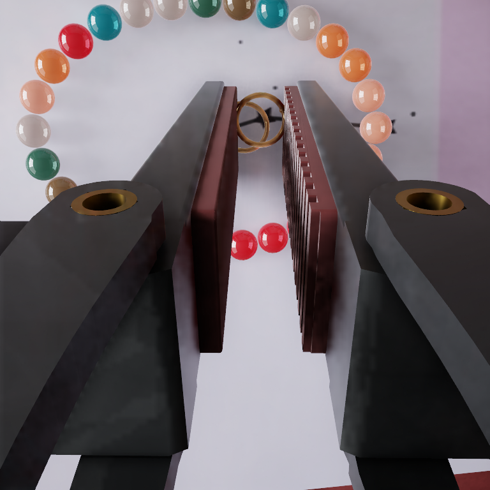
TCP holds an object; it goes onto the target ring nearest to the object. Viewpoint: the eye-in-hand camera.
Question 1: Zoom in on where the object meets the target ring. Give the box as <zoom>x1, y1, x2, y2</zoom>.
<zoom>200, 40, 340, 180</zoom>
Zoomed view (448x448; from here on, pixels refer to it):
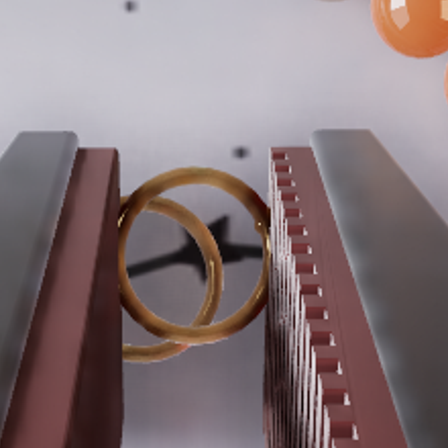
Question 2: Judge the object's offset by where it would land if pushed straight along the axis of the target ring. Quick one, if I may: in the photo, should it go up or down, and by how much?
Down, 1.2 mm
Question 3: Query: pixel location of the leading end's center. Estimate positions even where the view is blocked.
(198, 254)
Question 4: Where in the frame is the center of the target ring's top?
(139, 273)
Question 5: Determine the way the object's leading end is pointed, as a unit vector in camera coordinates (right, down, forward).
[0.02, -0.24, 0.97]
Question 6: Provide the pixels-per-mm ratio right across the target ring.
13.1
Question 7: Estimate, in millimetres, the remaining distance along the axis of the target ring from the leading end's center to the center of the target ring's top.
Unclear when looking along the axis: roughly 0 to 11 mm. A look from the side would help.
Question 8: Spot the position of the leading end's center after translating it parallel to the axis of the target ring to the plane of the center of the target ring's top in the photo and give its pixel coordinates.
(193, 257)
